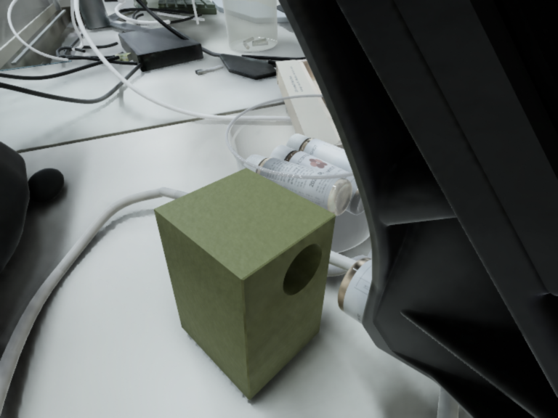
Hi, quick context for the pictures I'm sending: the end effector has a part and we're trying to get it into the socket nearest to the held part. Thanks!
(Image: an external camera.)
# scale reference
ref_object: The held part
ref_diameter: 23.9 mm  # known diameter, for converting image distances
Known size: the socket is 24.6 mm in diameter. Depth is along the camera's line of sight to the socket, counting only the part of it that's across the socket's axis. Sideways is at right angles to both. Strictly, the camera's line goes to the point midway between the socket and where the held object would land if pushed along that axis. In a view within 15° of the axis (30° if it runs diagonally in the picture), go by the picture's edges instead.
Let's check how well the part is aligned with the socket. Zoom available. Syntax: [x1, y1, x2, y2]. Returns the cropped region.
[260, 200, 390, 330]
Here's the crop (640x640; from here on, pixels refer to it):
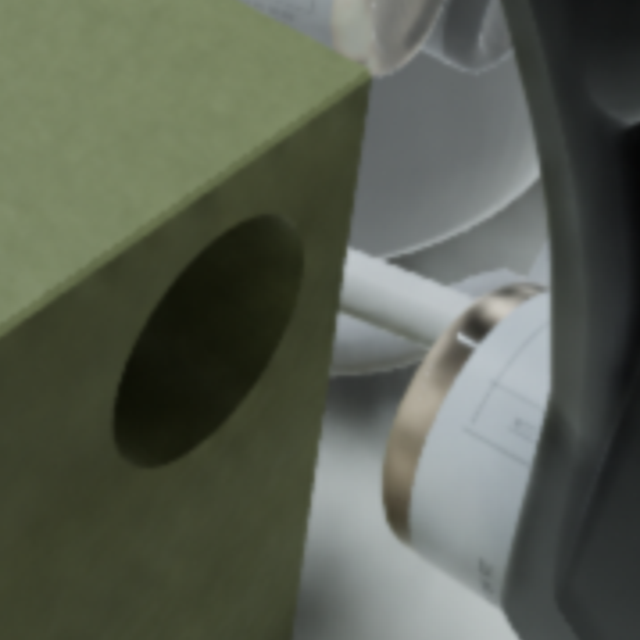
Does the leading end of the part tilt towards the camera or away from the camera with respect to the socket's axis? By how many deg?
away, 6°
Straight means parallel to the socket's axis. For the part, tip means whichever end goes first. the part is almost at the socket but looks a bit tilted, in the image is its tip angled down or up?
its tip is angled down.
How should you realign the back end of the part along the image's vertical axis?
Tilt it down
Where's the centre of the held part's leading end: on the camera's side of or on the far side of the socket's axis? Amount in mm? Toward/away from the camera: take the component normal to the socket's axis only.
far side, 3.4 mm
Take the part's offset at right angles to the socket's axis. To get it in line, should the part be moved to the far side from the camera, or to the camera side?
To the camera side, 3.4 mm.
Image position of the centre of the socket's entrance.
(212, 342)
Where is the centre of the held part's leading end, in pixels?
(461, 407)
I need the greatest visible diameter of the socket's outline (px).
292 px
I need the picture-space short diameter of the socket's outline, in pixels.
125 px
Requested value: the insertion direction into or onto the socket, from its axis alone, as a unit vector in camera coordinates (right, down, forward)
[-0.72, -0.42, 0.56]
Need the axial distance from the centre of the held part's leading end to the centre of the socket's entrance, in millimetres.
19.9 mm
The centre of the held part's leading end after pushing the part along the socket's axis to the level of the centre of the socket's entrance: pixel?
(269, 285)
